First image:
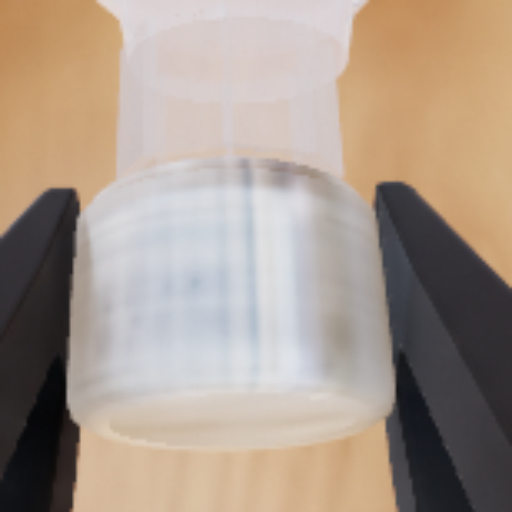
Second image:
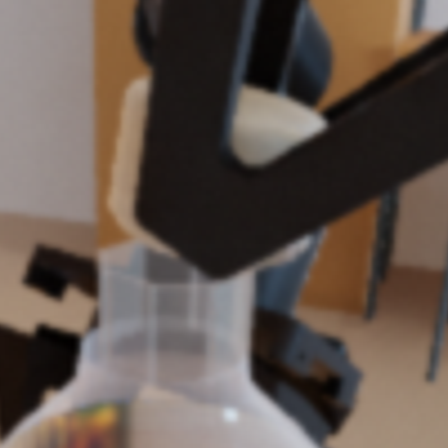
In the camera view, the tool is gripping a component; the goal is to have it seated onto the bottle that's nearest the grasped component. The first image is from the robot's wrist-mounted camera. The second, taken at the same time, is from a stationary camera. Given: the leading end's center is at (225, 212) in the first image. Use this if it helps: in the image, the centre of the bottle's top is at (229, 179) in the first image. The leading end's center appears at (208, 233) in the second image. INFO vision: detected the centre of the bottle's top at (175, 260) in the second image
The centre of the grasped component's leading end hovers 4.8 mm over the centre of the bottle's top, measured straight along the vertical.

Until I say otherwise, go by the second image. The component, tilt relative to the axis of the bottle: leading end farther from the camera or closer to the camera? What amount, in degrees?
Farther, 3°

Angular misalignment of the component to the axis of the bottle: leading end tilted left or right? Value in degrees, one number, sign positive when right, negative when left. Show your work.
Leading end at (208, 233)
10 mm back along its center line: (220, 167)
If it were straight, that would be at (211, 165)
The difference has a component of 9.5 px right
At about 7.11 px/mm, that's 9.5 / 7.11 = 1.3 mm
Its back end leans asin(1.3 / 10) = 7° that way, so its leading end points left
So: -7
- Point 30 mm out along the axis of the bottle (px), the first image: (235, 502)
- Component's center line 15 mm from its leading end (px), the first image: (230, 371)
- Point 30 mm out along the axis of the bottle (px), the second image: (180, 49)
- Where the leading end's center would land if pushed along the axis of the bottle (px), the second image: (207, 264)
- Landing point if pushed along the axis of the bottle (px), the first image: (224, 165)

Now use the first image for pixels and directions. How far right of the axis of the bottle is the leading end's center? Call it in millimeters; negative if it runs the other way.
-0.4

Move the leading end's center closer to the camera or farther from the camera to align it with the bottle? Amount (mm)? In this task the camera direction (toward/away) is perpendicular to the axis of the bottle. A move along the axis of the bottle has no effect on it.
Farther, 4.8 mm

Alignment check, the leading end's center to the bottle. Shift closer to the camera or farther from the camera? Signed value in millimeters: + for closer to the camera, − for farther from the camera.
-4.8

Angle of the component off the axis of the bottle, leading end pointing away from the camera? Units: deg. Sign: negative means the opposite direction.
+8

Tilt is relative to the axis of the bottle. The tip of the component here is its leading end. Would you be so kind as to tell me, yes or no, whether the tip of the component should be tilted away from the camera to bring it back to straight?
No
